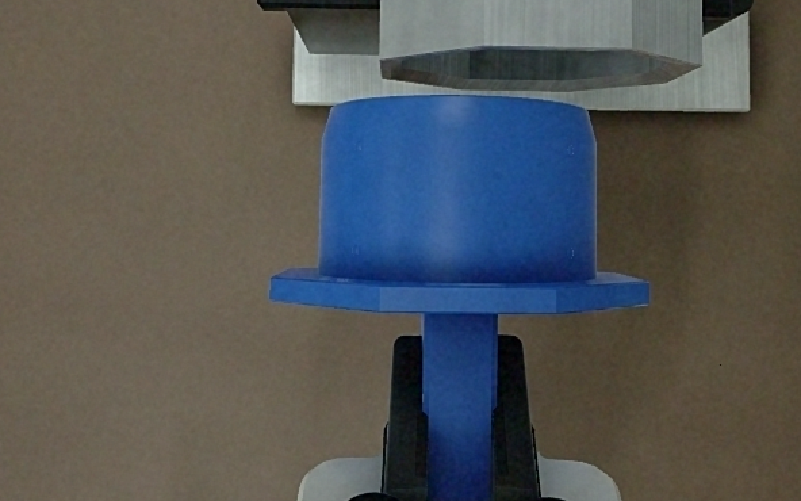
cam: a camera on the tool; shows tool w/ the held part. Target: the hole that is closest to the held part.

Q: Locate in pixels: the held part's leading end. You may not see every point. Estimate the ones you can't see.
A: (459, 110)
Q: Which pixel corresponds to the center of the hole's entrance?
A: (533, 72)
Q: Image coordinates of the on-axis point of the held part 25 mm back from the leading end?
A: (457, 251)
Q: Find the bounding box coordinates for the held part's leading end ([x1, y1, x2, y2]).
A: [329, 94, 589, 123]
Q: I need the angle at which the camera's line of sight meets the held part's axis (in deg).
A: 84
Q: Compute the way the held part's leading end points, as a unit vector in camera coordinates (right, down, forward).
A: [0.01, -1.00, 0.09]
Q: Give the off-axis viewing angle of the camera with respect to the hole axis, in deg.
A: 82
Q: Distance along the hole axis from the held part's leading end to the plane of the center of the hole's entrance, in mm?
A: 8.4 mm
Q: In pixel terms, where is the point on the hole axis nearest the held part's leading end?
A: (533, 116)
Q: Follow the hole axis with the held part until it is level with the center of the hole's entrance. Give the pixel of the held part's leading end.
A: (459, 64)
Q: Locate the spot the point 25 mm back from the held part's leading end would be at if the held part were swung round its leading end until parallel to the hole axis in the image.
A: (458, 251)
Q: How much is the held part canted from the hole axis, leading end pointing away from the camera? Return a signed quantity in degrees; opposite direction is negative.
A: 1
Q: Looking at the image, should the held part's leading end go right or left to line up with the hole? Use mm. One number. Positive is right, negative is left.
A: 13.5
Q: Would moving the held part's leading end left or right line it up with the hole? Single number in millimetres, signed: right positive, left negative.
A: 13.5
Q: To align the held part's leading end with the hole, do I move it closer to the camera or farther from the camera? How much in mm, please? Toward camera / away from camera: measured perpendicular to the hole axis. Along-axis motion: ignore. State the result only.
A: 11.3 mm farther
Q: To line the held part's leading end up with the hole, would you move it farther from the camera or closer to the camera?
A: Farther
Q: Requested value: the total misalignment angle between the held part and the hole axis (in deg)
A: 1
